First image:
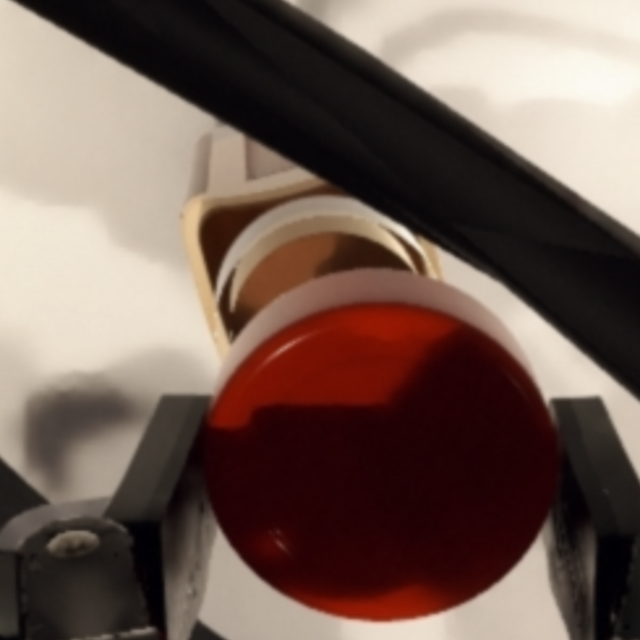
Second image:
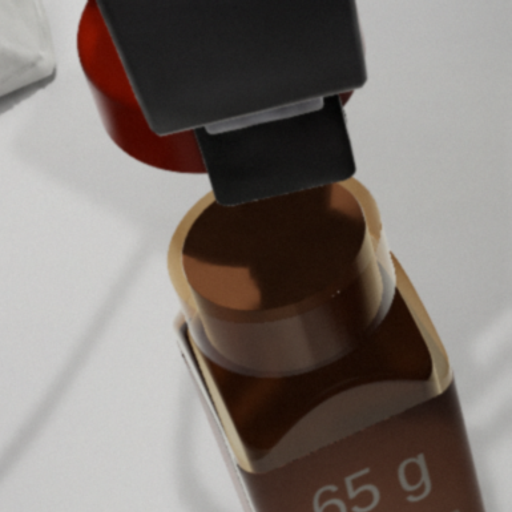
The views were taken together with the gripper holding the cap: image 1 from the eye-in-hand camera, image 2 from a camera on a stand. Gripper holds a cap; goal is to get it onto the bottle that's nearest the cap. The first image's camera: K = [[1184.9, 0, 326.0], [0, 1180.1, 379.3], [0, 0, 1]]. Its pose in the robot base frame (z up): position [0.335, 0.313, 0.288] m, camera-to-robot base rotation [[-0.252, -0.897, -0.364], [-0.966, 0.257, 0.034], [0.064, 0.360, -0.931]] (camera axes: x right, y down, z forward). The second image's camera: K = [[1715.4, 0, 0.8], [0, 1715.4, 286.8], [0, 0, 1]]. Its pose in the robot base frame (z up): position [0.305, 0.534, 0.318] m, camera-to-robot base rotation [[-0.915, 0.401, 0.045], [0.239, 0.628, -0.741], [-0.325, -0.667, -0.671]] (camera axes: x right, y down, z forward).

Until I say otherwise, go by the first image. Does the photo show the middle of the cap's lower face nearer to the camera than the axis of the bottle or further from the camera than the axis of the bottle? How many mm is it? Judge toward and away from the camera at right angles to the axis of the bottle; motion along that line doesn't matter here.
2.0 mm further
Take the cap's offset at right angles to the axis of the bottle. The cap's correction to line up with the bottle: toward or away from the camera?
Toward
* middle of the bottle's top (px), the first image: (333, 331)
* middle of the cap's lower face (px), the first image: (376, 425)
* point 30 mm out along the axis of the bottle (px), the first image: (347, 401)
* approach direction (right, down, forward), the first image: [-0.06, -0.36, 0.93]
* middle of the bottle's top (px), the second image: (271, 239)
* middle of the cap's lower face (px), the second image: (229, 72)
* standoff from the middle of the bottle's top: 35.9 mm
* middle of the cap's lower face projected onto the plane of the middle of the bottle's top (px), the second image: (276, 224)
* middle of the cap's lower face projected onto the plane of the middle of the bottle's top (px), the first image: (353, 338)
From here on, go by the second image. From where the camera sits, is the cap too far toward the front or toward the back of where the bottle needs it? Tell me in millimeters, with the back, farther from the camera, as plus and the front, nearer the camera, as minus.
+3.2 mm
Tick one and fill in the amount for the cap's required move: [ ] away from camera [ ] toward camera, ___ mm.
Toward camera, 3.2 mm
